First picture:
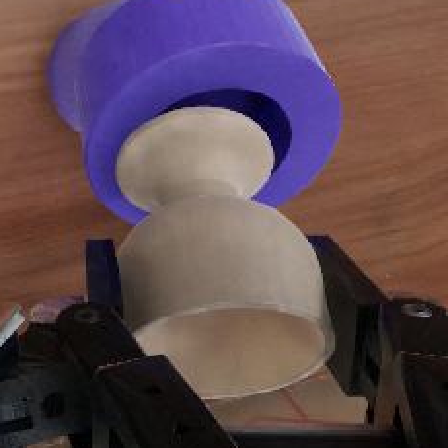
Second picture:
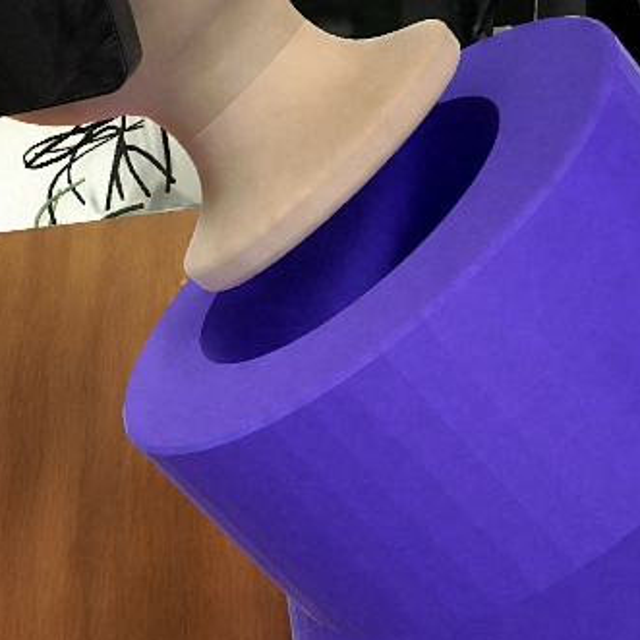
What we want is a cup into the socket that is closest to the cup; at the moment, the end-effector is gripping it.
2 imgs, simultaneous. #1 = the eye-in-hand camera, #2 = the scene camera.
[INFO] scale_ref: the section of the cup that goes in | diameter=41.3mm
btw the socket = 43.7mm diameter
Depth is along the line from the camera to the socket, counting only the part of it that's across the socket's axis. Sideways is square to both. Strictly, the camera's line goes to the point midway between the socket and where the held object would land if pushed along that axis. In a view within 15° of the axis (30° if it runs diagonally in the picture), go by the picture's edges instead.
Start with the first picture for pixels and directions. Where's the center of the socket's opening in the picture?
(212, 151)
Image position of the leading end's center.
(191, 159)
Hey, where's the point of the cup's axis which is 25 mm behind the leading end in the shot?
(203, 235)
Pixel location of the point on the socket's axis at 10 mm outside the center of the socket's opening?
(220, 177)
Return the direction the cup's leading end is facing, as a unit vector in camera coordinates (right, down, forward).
[0.01, -0.77, 0.63]
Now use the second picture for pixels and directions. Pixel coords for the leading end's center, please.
(329, 172)
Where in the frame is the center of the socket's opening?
(339, 228)
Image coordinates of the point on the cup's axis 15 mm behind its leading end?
(243, 84)
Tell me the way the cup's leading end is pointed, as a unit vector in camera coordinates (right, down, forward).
[0.72, 0.67, 0.16]
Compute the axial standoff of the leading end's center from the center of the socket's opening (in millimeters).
4.3
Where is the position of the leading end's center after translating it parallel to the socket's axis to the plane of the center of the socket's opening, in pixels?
(352, 197)
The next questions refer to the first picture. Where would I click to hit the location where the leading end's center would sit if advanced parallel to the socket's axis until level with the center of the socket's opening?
(188, 149)
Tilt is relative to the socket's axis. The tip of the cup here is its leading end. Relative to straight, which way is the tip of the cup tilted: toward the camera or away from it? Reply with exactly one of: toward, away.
toward
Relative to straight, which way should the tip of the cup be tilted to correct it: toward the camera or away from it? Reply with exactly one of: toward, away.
away
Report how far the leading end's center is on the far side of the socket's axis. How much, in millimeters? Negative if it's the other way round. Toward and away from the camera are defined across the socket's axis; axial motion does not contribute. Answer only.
-3.7
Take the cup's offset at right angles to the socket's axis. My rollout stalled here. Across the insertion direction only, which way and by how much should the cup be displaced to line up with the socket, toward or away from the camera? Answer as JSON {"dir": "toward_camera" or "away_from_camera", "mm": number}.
{"dir": "away_from_camera", "mm": 3.7}
